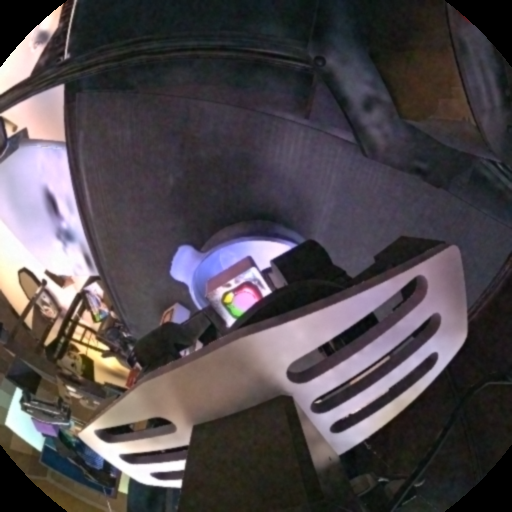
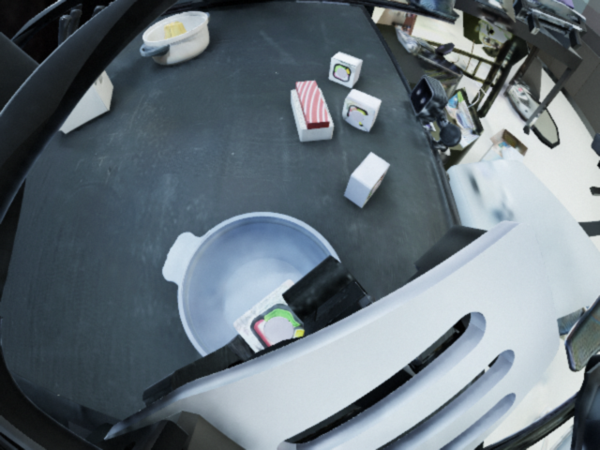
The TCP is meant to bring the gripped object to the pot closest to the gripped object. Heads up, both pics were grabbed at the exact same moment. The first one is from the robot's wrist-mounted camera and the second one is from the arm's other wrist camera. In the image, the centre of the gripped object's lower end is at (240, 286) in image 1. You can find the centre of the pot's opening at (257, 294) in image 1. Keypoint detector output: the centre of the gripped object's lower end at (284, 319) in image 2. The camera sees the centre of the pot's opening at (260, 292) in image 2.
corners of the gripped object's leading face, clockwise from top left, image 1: (205, 281), (249, 254), (273, 291), (232, 314)
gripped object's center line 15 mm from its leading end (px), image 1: (242, 296)
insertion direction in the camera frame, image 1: [-0.01, -0.62, 0.79]
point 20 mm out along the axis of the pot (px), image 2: (256, 286)
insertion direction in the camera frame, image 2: [-0.03, 0.40, 0.91]
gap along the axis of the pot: 11 mm
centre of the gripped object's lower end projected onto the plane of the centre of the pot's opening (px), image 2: (284, 321)
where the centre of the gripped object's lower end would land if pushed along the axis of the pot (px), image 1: (241, 276)

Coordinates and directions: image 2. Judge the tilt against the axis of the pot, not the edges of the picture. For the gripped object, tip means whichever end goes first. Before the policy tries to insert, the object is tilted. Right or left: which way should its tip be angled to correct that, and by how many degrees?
Left, 6 degrees

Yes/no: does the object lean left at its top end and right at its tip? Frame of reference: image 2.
yes

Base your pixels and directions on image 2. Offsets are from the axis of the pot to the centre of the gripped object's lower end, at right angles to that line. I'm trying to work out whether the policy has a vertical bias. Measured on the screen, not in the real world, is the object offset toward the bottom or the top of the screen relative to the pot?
Bottom

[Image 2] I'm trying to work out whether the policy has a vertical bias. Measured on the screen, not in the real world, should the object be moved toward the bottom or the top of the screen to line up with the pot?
Top

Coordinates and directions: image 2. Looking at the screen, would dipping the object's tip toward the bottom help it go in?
Yes

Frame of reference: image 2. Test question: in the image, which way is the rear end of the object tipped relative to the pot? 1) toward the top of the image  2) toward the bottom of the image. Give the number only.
2

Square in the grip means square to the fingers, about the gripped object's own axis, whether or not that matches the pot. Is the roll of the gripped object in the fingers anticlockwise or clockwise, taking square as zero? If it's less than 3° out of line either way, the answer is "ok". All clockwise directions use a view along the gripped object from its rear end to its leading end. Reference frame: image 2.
ok

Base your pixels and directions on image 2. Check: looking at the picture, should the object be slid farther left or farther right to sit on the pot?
Farther left

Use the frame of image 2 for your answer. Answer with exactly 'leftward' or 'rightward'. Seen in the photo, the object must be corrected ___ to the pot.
leftward
